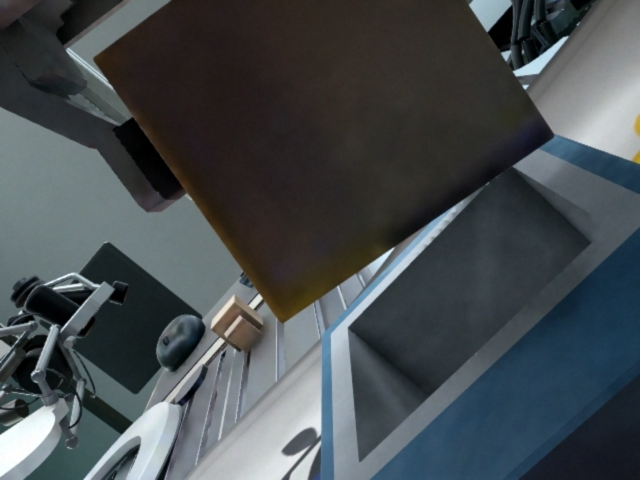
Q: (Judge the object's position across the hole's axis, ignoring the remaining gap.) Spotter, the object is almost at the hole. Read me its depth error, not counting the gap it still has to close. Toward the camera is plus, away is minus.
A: -8 mm
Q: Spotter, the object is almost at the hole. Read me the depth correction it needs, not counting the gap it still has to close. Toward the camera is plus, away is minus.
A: +8 mm
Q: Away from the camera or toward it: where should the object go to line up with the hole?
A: Toward it
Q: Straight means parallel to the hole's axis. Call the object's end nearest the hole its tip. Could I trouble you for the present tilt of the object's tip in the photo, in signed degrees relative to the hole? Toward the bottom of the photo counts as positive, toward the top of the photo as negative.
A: +14°
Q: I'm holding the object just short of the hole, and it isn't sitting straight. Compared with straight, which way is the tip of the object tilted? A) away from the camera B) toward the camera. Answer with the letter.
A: B
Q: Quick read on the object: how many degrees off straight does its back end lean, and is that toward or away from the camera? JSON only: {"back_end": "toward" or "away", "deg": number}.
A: {"back_end": "away", "deg": 8}
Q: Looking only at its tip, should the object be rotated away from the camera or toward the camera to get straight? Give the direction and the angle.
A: Away from the camera, 8°
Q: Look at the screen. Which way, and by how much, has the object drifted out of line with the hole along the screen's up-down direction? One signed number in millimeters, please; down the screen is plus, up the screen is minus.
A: -4 mm
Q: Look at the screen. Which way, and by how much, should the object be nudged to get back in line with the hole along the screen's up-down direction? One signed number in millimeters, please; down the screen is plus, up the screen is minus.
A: +4 mm
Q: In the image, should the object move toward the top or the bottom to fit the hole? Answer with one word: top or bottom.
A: bottom
